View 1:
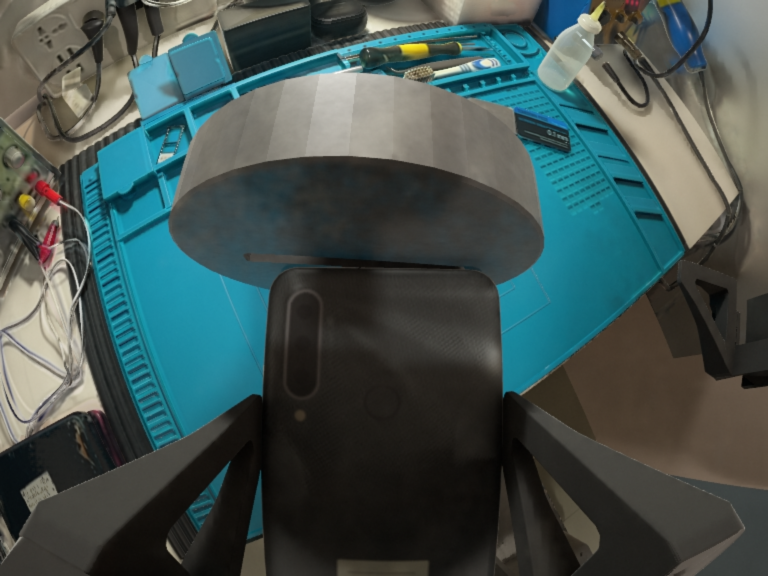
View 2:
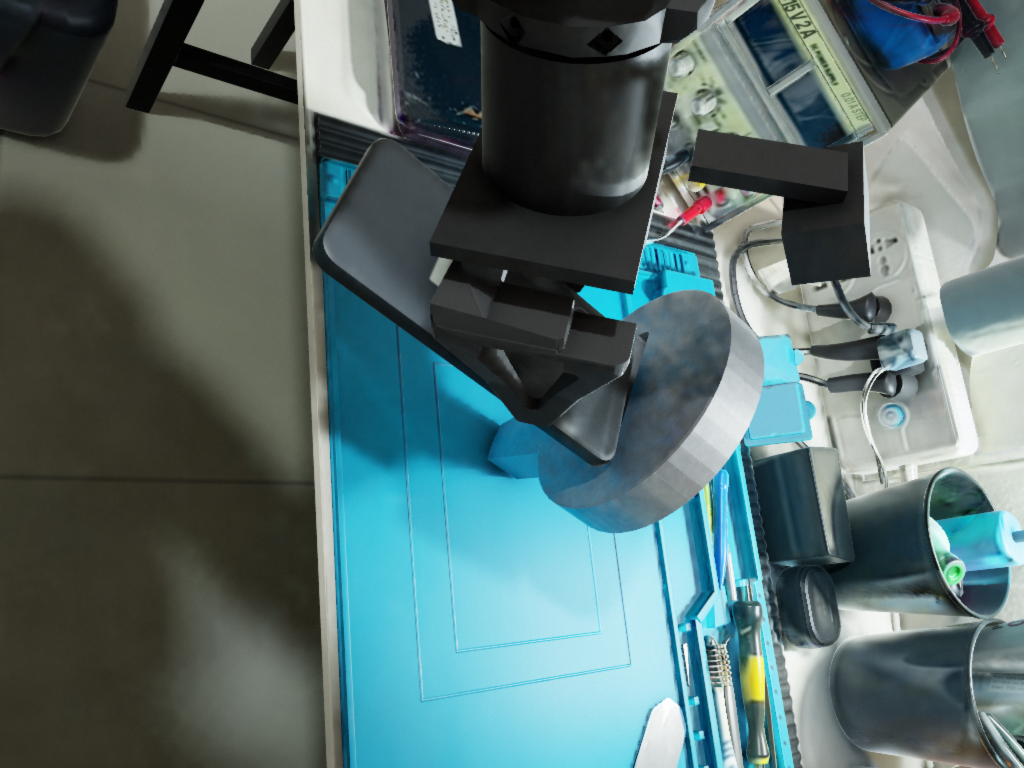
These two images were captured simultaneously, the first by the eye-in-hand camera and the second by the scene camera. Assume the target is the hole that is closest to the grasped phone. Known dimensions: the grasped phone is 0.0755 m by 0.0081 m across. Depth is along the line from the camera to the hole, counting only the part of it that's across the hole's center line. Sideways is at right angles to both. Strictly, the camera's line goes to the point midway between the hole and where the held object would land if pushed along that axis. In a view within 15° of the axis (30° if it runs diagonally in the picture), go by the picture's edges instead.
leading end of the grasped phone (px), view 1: (384,269)
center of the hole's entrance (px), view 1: (354,263)
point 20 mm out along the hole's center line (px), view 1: (351,322)
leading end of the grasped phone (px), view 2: (621,405)
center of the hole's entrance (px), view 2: (624,393)
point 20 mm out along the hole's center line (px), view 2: (595,370)
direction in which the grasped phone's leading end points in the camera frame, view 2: [0.73, 0.55, 0.41]
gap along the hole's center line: 2.6 mm
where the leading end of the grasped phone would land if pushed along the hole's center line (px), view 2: (624,408)
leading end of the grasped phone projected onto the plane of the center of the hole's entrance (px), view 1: (384,261)
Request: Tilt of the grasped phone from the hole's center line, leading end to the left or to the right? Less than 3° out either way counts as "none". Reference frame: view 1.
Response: none
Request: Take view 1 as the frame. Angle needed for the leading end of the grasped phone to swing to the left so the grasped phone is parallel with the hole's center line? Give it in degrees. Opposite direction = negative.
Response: -1
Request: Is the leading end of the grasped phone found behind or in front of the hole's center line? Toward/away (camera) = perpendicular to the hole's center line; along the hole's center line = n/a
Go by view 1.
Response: in front
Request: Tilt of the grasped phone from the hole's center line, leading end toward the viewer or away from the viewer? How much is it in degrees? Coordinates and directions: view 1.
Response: 1° away
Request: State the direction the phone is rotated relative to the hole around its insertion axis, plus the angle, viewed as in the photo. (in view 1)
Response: counterclockwise, 7°
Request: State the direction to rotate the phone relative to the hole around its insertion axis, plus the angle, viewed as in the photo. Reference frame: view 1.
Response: clockwise, 7°
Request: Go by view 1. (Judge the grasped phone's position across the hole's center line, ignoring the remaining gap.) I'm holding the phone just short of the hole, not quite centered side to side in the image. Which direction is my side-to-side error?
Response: Rightward.
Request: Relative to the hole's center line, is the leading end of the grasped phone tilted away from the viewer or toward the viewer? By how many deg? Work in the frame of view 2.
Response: 1° away
